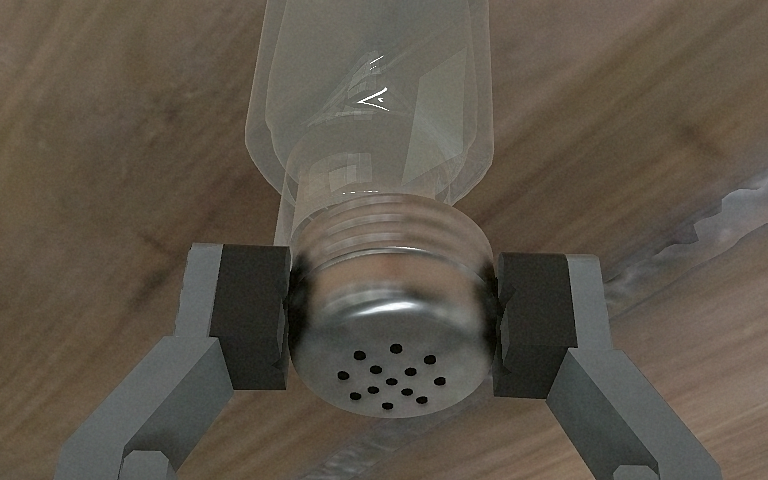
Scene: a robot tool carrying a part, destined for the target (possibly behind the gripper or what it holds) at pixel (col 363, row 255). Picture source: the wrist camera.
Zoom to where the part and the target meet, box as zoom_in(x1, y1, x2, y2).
zoom_in(230, 60, 630, 460)
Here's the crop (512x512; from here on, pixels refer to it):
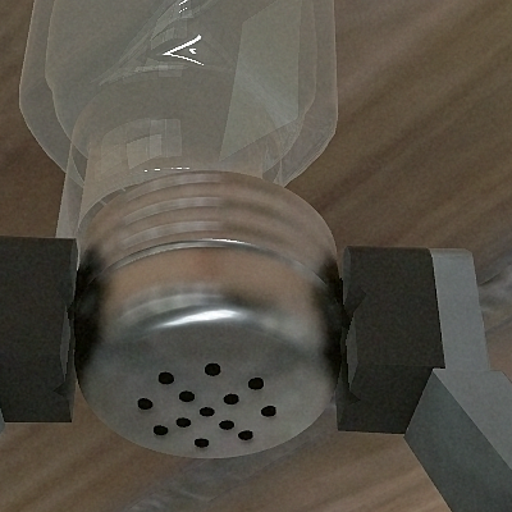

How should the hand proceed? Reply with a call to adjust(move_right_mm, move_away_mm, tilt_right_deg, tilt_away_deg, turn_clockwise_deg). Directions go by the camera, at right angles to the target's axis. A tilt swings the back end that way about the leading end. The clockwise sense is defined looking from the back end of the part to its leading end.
adjust(-5.0, 2.4, -1, 0, 0)

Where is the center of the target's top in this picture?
x=170, y=250

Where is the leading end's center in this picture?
x=208, y=265

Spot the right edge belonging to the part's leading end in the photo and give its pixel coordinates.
x=336, y=270

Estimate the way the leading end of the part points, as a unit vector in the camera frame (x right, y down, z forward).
[0.01, -0.71, 0.70]

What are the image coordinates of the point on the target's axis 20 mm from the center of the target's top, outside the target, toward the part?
x=162, y=372

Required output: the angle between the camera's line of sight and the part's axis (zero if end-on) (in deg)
47.2

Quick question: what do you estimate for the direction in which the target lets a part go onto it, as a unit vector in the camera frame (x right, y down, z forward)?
[0.03, -0.71, 0.70]

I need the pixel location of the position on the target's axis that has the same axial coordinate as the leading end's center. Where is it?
x=168, y=276

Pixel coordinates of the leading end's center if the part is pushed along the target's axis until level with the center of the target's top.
x=209, y=240

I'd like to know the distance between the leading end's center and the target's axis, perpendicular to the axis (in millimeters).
6
